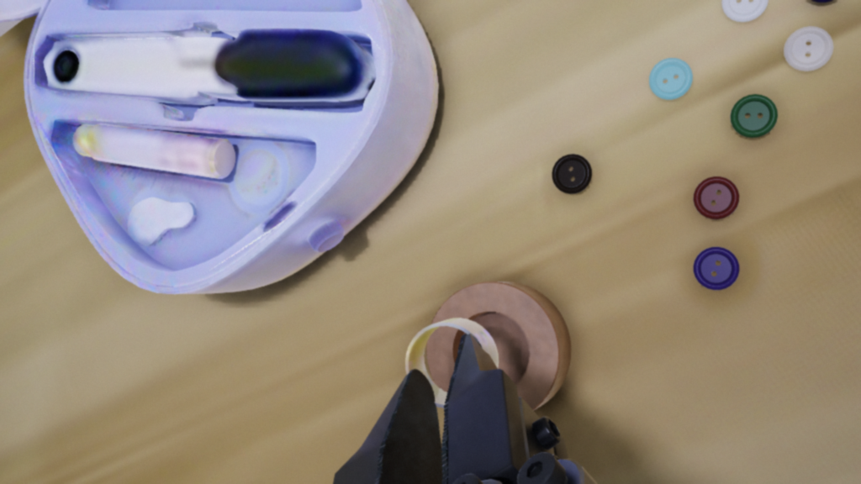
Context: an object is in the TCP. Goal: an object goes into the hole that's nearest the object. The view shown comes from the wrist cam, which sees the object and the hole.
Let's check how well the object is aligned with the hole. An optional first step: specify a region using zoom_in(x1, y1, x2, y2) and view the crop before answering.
zoom_in(390, 240, 600, 450)
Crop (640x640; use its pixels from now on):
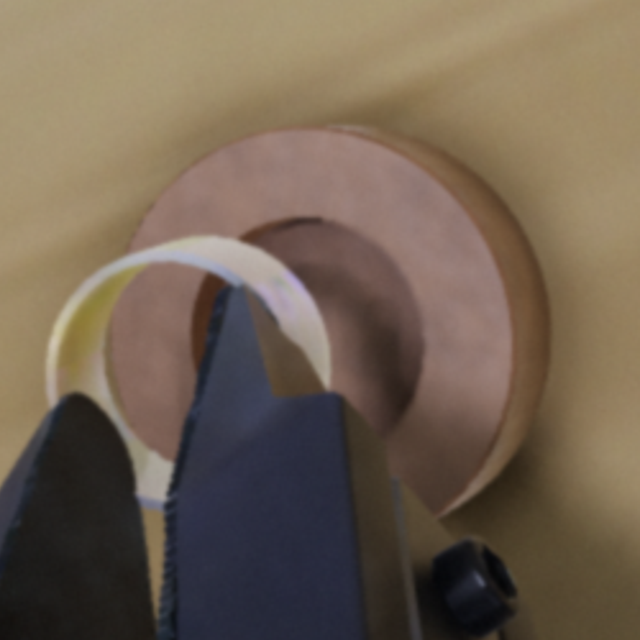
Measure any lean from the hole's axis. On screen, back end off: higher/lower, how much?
Lower, 4°
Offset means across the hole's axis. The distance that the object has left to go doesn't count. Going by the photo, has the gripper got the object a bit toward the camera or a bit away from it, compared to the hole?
A bit toward the camera, 2 mm.
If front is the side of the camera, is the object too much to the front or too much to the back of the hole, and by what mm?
Too much to the front, 2 mm.
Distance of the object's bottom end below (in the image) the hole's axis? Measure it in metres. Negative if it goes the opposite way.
0.000
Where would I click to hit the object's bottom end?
(210, 359)
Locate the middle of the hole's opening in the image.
(305, 339)
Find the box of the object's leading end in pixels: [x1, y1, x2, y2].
[94, 236, 329, 483]
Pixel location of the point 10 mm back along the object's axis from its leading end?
(171, 379)
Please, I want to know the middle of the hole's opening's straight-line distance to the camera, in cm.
21.5 cm
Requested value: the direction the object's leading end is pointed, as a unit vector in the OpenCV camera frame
[0.32, 0.00, 0.95]
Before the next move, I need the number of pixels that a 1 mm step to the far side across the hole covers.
10.4
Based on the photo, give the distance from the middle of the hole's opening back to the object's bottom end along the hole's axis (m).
0.029 m
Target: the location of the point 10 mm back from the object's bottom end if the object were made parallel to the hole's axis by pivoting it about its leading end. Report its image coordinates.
(164, 371)
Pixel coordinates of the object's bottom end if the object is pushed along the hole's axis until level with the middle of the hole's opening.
(321, 331)
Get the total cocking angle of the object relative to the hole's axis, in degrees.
5°
